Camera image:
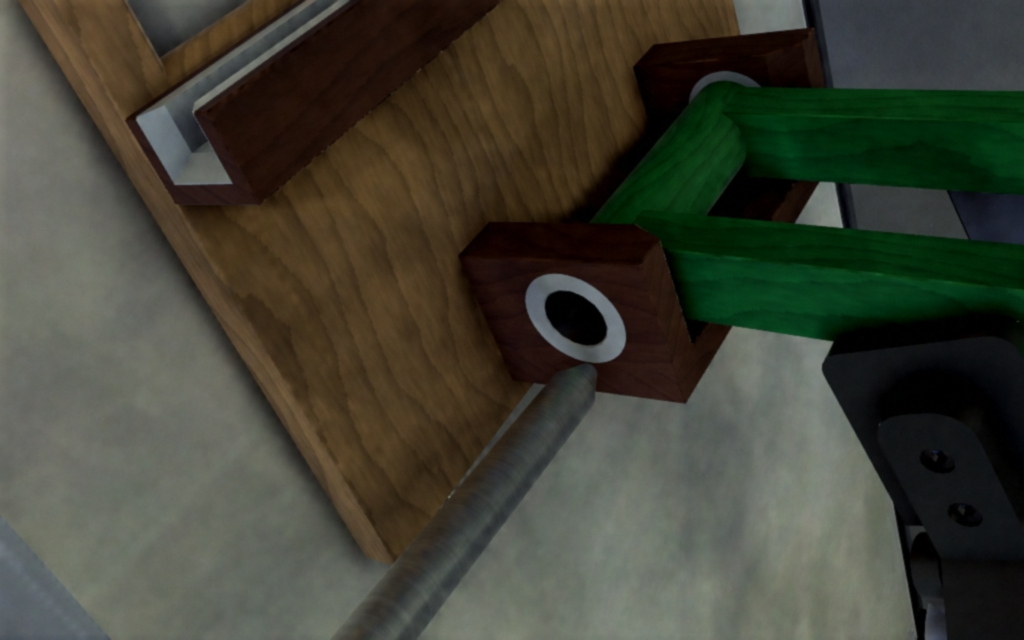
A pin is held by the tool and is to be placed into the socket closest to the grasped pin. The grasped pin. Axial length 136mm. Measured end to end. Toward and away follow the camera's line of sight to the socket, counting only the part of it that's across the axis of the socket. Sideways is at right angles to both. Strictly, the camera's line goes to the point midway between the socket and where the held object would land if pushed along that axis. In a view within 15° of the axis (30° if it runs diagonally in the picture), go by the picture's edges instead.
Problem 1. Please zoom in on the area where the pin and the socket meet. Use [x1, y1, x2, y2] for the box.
[420, 230, 690, 500]
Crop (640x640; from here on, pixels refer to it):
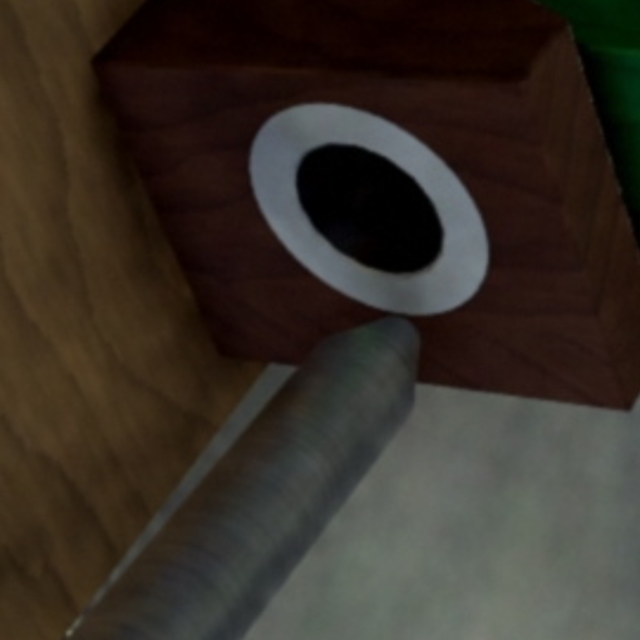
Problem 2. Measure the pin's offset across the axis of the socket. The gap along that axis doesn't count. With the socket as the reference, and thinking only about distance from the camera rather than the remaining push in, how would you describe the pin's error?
Further from the camera than the target
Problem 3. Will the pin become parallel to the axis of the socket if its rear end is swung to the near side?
no
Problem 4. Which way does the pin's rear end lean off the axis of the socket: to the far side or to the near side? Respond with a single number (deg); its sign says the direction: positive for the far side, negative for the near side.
-16
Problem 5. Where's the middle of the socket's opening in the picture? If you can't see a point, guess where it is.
[367, 209]
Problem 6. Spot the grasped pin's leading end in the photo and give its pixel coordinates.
[399, 334]
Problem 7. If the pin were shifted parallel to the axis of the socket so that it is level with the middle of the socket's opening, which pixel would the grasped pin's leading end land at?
[418, 308]
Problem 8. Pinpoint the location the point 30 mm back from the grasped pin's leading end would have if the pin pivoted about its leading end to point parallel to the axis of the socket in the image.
[204, 608]
